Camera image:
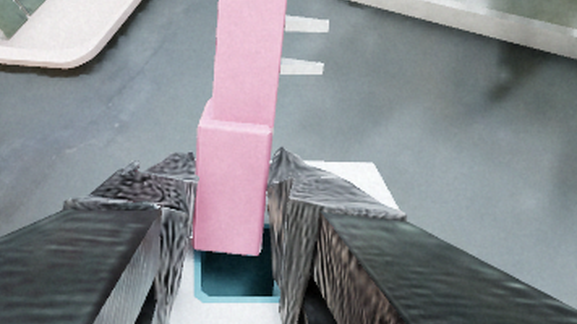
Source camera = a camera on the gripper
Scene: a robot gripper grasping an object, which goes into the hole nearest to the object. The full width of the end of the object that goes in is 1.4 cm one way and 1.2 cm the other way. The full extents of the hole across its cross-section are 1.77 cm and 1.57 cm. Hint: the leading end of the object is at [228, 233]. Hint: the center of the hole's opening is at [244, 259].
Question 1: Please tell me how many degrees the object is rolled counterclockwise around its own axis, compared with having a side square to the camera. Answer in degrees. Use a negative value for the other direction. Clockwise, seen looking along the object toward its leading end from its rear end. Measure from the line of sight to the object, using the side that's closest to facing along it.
-3
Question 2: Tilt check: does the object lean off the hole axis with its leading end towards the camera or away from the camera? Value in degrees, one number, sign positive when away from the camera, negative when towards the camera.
-5
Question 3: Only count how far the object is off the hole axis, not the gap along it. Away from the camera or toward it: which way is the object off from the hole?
away
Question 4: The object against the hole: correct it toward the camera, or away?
toward the camera
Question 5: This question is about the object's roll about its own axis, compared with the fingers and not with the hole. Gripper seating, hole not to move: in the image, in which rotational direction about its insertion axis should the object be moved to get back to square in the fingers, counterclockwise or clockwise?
Counterclockwise
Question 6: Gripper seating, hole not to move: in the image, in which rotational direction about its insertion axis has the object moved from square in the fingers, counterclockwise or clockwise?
Clockwise
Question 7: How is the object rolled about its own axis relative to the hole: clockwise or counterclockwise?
Clockwise
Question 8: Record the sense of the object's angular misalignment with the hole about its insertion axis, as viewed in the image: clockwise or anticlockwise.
clockwise
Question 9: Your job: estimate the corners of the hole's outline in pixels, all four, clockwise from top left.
[200, 227], [280, 228], [295, 296], [201, 296]
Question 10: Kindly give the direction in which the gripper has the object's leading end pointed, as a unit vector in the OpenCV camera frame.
[-0.07, 0.93, 0.35]
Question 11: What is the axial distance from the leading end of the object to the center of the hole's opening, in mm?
3
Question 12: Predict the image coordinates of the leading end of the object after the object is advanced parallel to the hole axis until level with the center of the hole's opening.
[227, 246]
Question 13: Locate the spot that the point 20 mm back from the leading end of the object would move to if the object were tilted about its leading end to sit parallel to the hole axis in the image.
[237, 138]
